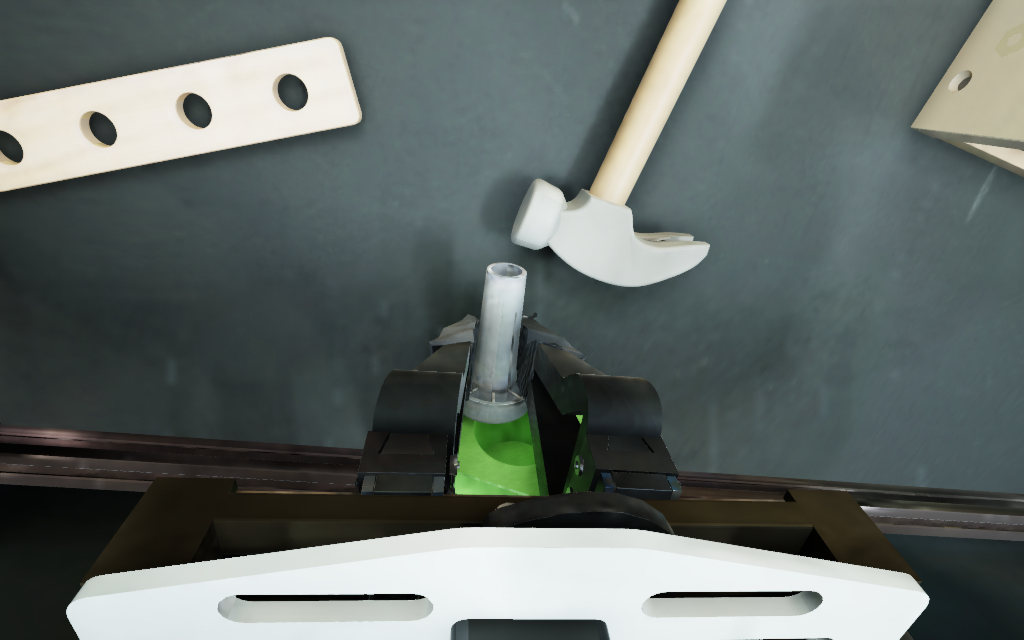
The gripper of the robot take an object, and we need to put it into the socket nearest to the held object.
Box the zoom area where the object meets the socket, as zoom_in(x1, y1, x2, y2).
zoom_in(350, 250, 650, 550)
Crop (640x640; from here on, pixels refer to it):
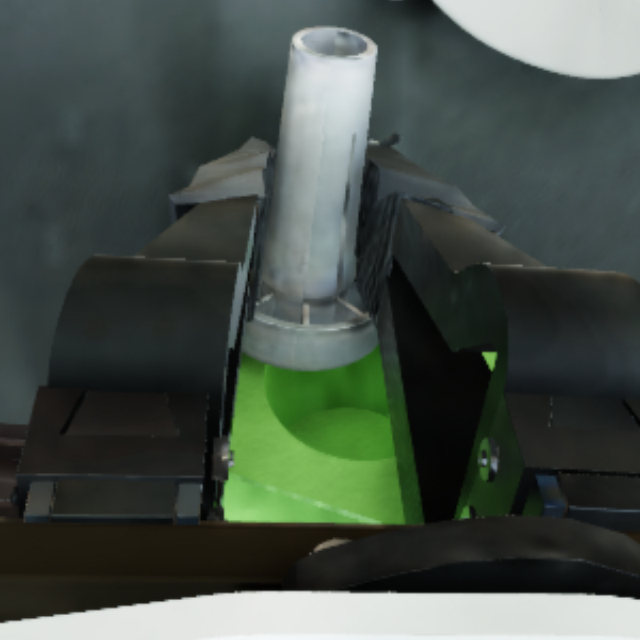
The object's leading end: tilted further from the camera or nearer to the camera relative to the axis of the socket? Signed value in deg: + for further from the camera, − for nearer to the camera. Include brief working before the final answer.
Leading end at [300, 318]
50 mm back along its center line: [330, 74]
If it were straight, that would be at [309, 106]
The difference has a component of 39.3 px further from the camera
At about 3.81 px/mm, that's 39.3 / 3.81 = 10.3 mm
Its rear end leans asin(10.3 / 50) = 12° that way, so its leading end points nearer to the camera
=> -12
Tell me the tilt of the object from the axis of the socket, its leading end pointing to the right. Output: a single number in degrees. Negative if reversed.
-3
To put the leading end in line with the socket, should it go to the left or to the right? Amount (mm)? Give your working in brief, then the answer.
Leading end at [300, 318], socket at [359, 377]
Gap along the axis ≈ 3.4 mm
Pushed straight in, it lands at [300, 329]
Its miss has a component of 62.6 px to the left
Scale that way ≈ 5.42 px/mm
Offset = 62.6 / 5.42 = 11.5 mm
=> 11.5 mm right
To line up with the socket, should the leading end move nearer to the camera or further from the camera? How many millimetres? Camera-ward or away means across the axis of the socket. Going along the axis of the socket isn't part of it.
10.0 mm nearer
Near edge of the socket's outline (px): [356, 460]
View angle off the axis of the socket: 38°
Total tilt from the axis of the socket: 12°
